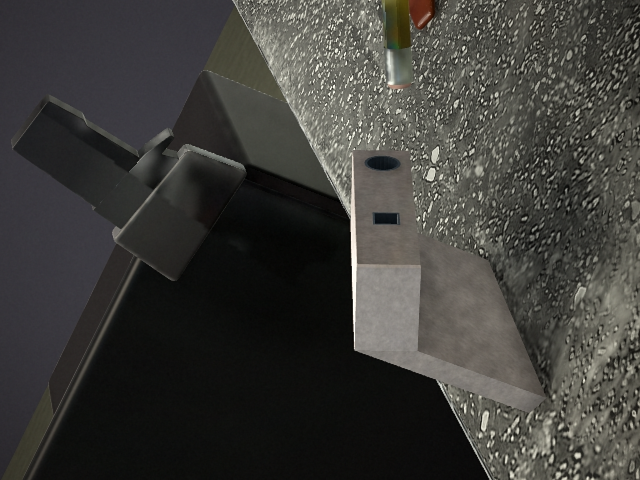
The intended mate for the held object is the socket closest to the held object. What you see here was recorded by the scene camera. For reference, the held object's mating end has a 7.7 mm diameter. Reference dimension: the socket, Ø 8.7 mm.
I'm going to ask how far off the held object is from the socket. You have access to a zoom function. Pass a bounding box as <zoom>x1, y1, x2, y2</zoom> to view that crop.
<zoom>260, 10, 490, 240</zoom>
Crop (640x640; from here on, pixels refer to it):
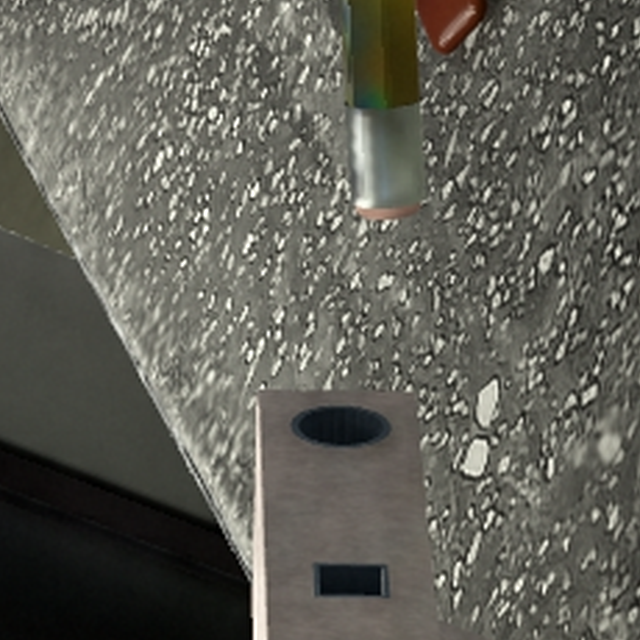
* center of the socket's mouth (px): (340, 426)
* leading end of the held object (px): (389, 214)
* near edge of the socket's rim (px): (340, 445)
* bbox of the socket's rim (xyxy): [298, 408, 383, 444]
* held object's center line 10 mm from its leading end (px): (384, 116)
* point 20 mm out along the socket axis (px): (346, 244)
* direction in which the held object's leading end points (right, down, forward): [0.06, 0.95, 0.31]
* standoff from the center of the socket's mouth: 22.7 mm
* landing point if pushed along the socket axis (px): (382, 421)
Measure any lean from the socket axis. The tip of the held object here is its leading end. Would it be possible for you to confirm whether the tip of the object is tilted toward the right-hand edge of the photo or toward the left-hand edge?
It is tilted toward the right-hand edge.
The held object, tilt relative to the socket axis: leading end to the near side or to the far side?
near side
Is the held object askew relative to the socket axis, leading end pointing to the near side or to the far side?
near side
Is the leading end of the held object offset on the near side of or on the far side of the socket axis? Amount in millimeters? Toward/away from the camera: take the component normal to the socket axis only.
far side, 1.5 mm
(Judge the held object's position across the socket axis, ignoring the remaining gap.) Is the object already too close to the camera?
No
